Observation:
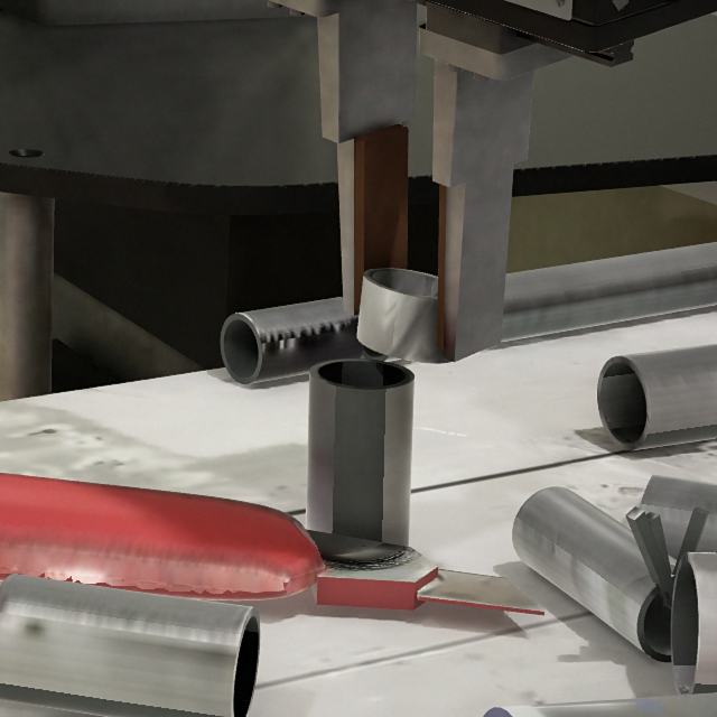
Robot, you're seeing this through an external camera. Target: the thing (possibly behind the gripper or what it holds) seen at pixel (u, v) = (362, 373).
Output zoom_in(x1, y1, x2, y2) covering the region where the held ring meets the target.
zoom_in(220, 190, 530, 500)
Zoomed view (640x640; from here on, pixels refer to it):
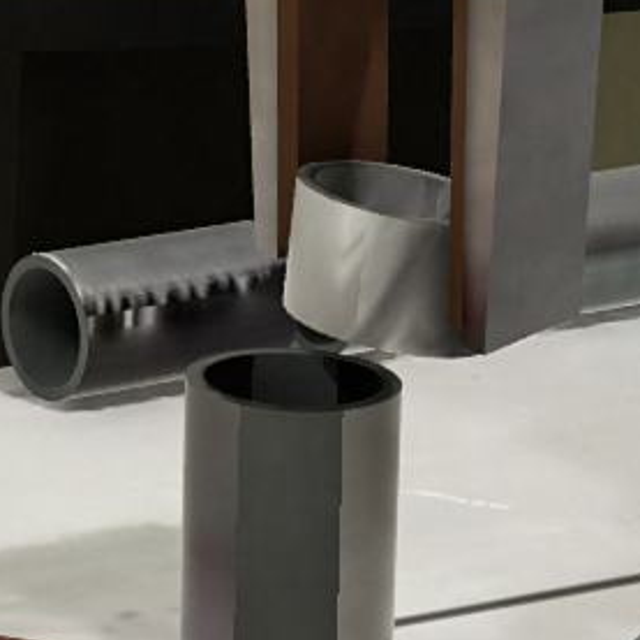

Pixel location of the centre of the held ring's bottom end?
(385, 326)

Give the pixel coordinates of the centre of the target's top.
(293, 378)

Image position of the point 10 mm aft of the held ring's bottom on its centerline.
(398, 247)

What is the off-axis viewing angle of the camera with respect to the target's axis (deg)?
73

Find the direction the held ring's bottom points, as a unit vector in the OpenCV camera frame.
[-0.14, 0.94, 0.30]

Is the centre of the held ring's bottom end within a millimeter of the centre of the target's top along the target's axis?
No

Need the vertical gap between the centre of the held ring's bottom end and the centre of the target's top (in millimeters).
4.7

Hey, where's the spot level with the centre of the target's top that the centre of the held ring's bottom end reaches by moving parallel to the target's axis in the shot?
(383, 364)

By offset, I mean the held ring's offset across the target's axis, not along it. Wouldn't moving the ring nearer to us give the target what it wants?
Yes

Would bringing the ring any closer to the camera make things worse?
No

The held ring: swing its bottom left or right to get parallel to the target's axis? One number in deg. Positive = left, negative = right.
-5

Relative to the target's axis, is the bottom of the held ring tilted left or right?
Left
